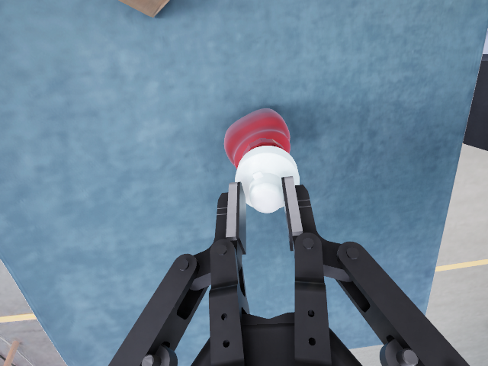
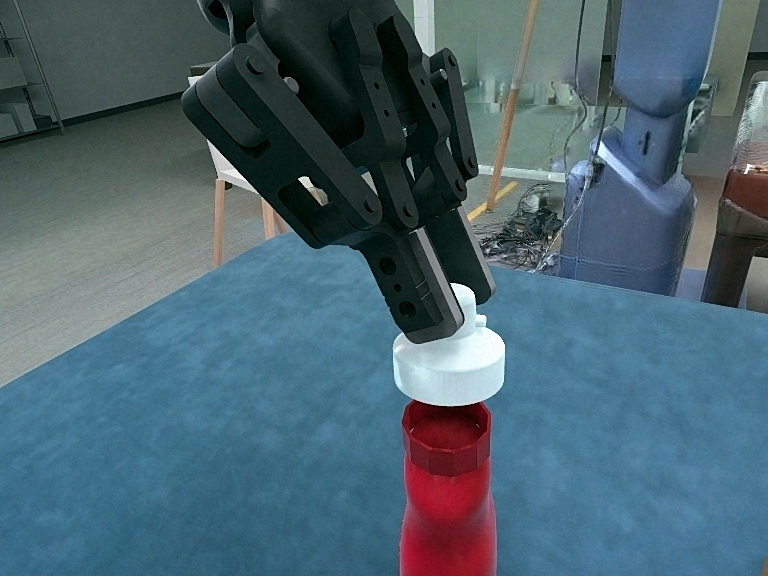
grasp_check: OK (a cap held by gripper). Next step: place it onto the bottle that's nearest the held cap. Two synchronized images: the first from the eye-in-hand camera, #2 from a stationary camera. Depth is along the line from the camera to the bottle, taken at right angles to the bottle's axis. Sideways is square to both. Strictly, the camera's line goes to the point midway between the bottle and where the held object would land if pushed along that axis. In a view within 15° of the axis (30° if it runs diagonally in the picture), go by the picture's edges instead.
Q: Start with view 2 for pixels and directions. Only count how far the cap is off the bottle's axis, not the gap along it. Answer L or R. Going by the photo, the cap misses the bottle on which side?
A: R

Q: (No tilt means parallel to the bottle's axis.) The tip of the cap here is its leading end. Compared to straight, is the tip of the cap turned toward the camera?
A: Yes

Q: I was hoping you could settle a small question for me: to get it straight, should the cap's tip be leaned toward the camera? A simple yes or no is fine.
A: No
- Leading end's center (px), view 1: [267, 174]
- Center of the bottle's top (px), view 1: [266, 165]
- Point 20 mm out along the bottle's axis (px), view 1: [269, 174]
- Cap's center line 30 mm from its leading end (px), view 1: [266, 195]
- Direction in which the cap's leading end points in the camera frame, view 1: [0.09, -0.46, 0.88]
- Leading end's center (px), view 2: [448, 376]
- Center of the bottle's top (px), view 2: [446, 418]
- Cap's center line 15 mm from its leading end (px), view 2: [448, 341]
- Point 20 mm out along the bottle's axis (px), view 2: [445, 378]
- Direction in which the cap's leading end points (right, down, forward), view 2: [0.05, 0.94, 0.35]
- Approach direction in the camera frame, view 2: [0.08, 0.87, 0.49]
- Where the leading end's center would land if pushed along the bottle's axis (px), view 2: [449, 415]
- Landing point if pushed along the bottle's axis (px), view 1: [263, 164]

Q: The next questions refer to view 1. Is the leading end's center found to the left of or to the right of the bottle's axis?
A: Left

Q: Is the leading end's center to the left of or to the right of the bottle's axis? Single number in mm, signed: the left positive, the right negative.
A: 2
